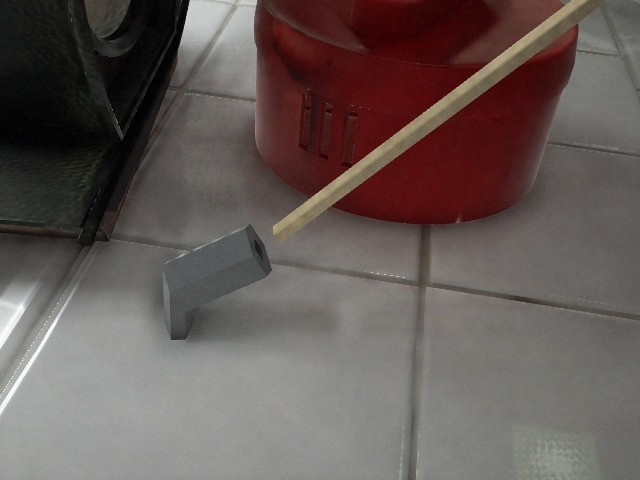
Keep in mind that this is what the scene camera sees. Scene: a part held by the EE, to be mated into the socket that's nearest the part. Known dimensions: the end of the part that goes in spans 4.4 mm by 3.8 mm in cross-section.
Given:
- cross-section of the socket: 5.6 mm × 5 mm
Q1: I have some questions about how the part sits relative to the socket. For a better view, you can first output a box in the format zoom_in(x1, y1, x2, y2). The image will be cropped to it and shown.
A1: zoom_in(220, 150, 380, 310)
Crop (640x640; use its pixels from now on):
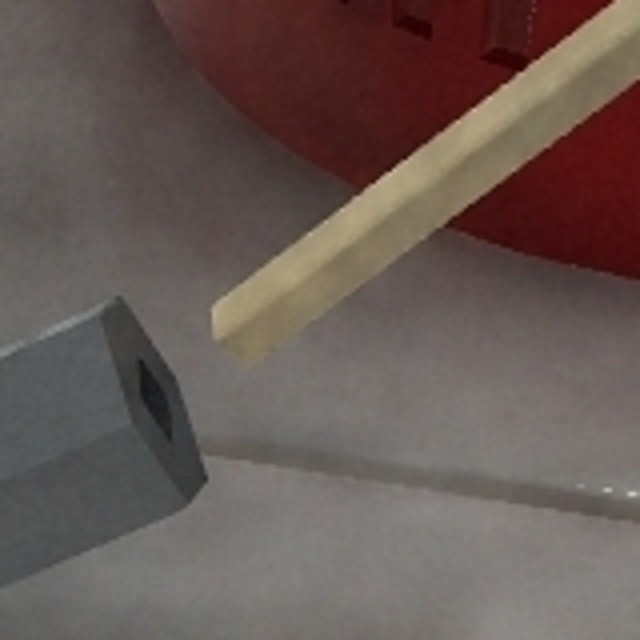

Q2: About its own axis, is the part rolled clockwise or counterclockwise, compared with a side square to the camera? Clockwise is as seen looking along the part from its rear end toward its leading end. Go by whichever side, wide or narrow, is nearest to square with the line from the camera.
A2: Counterclockwise

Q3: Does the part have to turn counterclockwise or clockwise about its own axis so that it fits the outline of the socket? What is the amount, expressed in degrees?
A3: Unclear from this view: somewhere between 7 deg clockwise and 23 deg counterclockwise. A closer look or another angle would help.

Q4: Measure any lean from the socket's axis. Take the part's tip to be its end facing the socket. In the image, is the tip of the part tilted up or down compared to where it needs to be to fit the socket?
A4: down

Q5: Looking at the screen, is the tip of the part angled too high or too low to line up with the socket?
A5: Too low

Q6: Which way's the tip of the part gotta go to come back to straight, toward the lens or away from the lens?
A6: Toward

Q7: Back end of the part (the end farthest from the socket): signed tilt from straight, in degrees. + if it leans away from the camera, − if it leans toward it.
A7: -9°
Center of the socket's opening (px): (155, 399)
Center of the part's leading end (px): (230, 337)
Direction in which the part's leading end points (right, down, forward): [-0.76, 0.56, 0.32]
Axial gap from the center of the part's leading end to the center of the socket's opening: 7 mm
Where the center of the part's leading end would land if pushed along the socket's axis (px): (142, 375)
